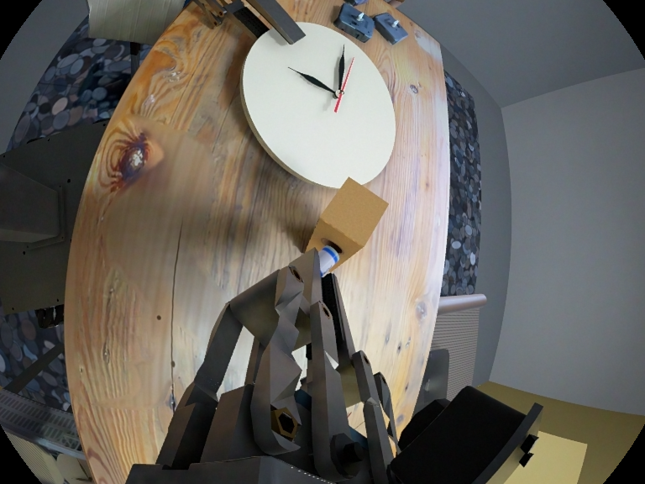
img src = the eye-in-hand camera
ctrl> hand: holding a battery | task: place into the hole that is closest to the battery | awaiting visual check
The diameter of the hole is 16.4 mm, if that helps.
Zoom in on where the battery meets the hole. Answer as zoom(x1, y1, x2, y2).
zoom(290, 200, 390, 300)
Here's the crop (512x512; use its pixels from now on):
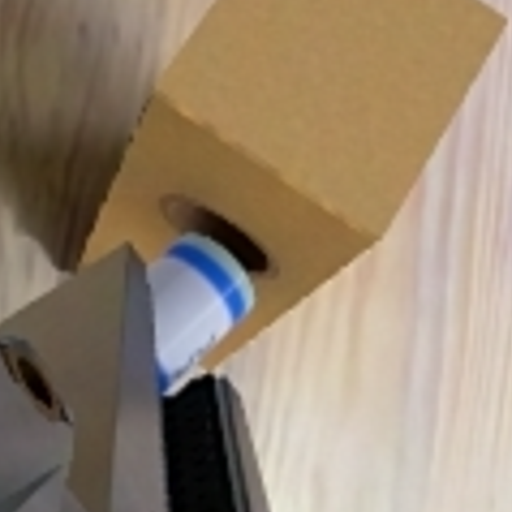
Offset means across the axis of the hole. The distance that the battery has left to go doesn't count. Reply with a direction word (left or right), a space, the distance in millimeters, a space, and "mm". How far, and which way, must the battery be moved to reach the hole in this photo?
left 2.5 mm
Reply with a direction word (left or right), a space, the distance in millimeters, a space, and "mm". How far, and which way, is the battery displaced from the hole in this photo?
right 2.5 mm
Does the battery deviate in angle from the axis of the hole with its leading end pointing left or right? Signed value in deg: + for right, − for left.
+12
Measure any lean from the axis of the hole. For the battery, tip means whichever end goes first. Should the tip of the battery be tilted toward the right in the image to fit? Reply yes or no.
no
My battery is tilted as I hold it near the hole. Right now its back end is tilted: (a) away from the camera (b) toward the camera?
b
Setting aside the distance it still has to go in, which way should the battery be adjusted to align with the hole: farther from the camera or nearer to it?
Nearer
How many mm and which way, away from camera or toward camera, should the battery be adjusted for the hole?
3.2 mm toward the camera.
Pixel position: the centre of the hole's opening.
(218, 238)
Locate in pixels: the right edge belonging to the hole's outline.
(268, 270)
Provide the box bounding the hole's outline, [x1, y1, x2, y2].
[168, 201, 269, 273]
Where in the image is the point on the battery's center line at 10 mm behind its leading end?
(171, 316)
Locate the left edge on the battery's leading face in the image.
(183, 236)
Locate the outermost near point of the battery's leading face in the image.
(231, 253)
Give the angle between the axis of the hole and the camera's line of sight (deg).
71
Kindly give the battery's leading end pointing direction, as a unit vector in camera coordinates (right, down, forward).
[0.67, -0.62, 0.41]
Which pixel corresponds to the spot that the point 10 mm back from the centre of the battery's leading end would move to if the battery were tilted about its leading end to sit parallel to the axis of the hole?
(181, 327)
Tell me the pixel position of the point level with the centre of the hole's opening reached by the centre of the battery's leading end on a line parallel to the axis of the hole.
(229, 253)
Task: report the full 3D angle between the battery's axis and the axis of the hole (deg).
14
